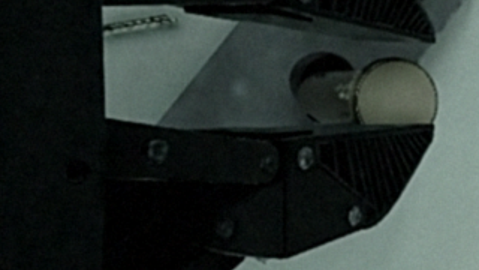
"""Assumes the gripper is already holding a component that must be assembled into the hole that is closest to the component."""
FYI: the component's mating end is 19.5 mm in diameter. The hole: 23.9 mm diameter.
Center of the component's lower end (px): [325, 97]
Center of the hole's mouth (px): [323, 82]
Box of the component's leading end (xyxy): [297, 71, 352, 123]
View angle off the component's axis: 18 degrees

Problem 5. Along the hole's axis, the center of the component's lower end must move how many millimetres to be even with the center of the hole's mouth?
Can't tell exactly when looking along the axis: probably 0 to 14 mm. A look from the side would help.
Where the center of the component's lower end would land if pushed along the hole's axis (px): [328, 97]
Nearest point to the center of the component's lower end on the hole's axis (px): [320, 82]

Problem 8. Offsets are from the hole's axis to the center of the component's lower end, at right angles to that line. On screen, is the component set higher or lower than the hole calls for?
lower

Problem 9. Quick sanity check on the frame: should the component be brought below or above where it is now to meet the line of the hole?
Above

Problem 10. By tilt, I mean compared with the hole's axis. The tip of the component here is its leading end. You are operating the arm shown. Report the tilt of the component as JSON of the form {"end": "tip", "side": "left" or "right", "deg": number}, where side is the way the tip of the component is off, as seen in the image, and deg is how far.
{"end": "tip", "side": "left", "deg": 25}

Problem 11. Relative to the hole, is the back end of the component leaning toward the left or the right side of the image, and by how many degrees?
Toward the right side, 25 degrees
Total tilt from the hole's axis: 25 degrees
